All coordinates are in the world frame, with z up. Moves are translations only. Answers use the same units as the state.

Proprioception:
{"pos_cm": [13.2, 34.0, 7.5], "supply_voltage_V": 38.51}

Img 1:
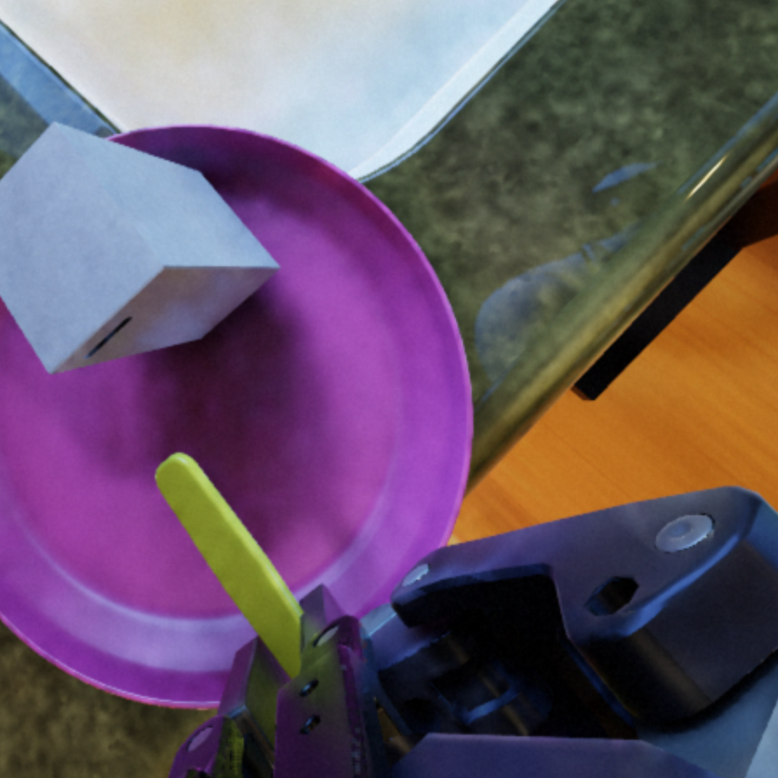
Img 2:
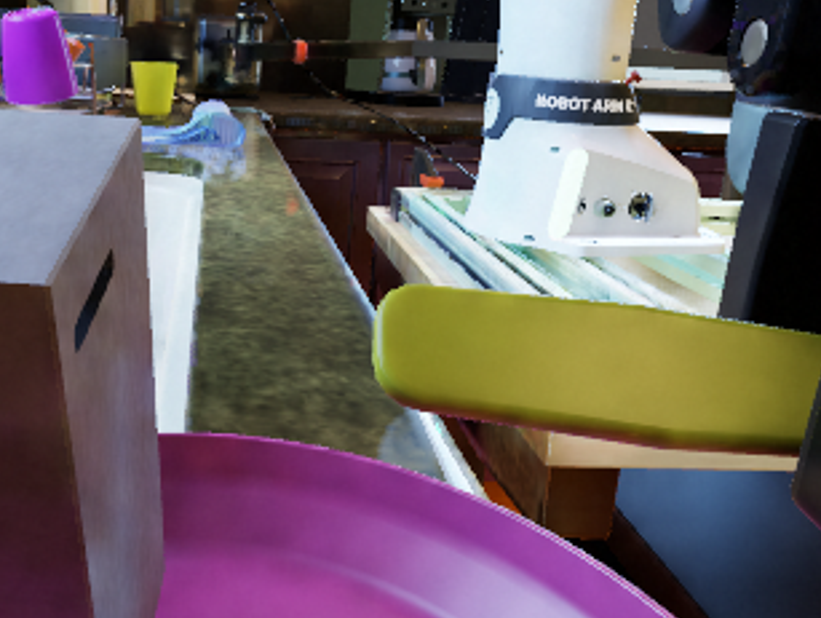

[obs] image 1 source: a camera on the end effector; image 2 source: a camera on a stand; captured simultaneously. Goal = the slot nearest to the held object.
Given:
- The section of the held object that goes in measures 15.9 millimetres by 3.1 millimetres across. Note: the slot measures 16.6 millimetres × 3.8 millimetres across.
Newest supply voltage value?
38.51 V

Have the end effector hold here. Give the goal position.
[13.2, 34.0, 7.5]
